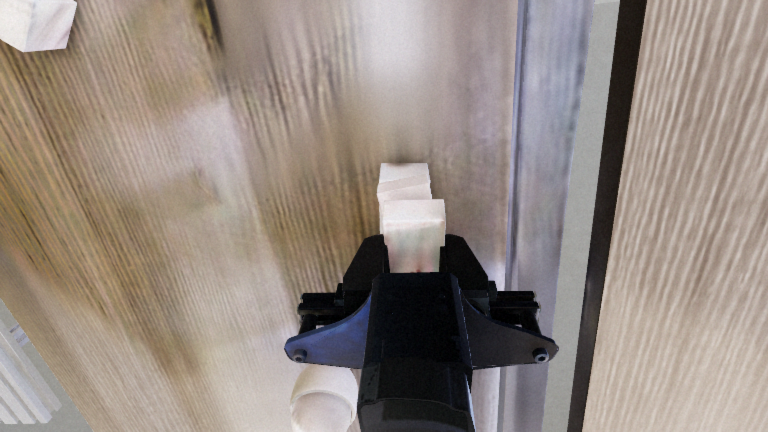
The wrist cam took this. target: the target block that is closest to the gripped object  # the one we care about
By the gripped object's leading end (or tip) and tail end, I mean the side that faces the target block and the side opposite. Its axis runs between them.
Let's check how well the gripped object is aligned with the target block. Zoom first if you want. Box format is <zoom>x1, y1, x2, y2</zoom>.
<zoom>320, 120, 560, 360</zoom>
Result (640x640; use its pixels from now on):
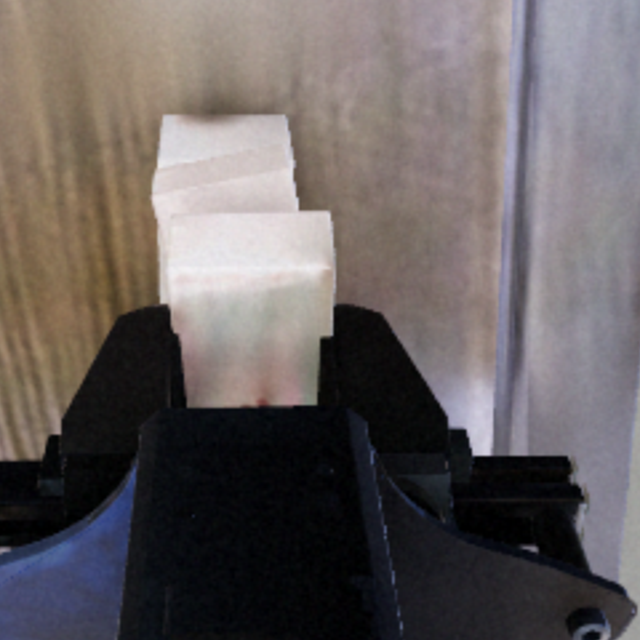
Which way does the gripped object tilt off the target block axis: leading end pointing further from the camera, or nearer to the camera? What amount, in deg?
16° nearer
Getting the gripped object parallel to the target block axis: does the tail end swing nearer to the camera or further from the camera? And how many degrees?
16° nearer
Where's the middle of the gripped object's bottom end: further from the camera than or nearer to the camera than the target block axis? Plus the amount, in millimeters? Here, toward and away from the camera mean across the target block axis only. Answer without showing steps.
4.4 mm nearer
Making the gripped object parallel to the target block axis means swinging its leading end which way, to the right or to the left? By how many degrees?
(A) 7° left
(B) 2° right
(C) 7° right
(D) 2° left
D
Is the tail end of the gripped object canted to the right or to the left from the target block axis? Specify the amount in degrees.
2° left
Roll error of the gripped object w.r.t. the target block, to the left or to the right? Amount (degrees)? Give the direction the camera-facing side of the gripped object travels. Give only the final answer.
10° right
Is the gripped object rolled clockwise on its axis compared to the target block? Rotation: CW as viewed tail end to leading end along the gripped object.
Yes
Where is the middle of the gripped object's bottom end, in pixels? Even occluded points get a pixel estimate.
(252,324)
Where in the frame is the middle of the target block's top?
(248,307)
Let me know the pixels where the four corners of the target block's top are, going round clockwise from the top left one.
(148,196), (291,167), (338,407), (209,428)
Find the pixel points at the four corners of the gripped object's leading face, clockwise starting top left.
(169,212), (330,208), (321,417), (189,418)
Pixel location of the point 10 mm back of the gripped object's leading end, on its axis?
(253,362)
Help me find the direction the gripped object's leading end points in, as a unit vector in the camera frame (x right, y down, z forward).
[0.05, -0.68, 0.73]
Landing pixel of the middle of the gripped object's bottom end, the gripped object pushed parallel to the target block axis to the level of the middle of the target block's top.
(250,289)
